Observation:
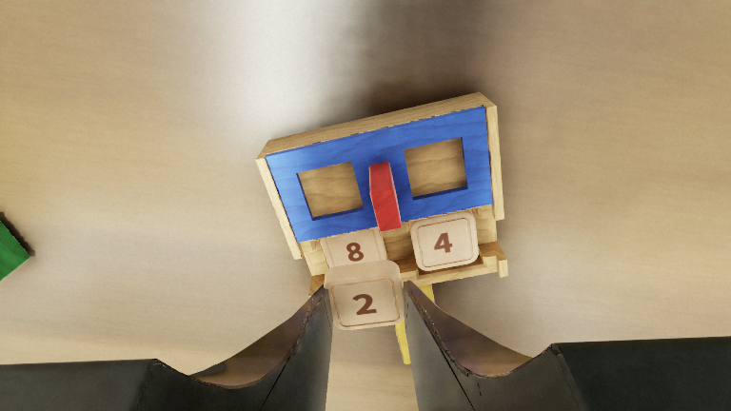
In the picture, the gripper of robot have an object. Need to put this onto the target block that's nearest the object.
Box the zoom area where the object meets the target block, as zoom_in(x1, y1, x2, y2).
zoom_in(300, 150, 510, 360)
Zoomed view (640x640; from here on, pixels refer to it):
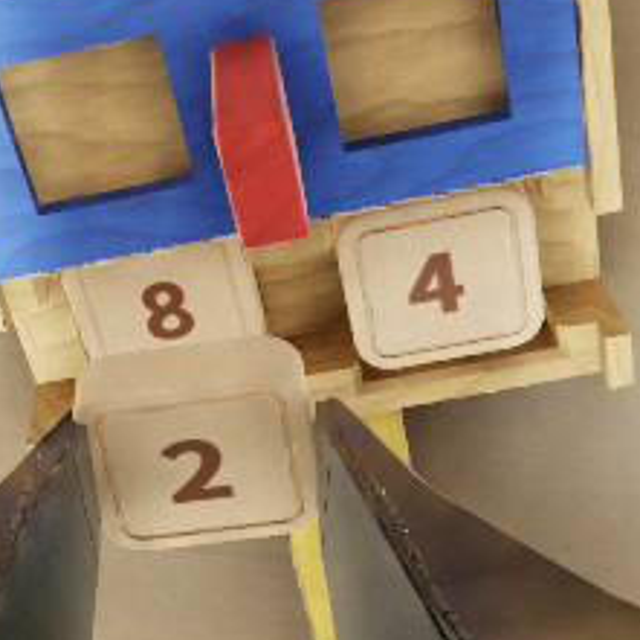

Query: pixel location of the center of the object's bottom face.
(200, 424)

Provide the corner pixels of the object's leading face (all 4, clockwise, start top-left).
(67, 357), (297, 326), (321, 485), (113, 511)

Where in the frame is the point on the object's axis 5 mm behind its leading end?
(200, 454)

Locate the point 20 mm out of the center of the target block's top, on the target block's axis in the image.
(162, 395)

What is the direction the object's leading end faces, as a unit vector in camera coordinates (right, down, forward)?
[-0.02, -0.56, 0.83]

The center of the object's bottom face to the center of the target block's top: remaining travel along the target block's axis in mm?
32.2 mm

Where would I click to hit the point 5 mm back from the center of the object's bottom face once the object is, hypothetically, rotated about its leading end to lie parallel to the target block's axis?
(200, 451)

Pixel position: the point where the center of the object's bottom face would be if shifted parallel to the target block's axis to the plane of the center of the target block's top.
(198, 280)

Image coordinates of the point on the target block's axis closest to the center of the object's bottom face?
(160, 456)

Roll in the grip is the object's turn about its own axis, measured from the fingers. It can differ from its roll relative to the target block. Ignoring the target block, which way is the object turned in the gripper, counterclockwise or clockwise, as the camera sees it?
It's turned counterclockwise in the gripper.

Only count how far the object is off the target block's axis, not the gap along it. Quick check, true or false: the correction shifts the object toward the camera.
False

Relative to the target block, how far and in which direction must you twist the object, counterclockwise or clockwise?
Twist it 4° counterclockwise.

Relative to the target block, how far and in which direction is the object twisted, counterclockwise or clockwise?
It's twisted 4° clockwise.

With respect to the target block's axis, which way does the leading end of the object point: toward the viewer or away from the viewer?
Toward

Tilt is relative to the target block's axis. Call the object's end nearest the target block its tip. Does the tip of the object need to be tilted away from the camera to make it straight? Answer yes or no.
yes

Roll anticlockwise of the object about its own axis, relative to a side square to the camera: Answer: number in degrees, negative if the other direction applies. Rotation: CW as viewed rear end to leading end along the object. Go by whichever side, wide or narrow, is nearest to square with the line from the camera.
8
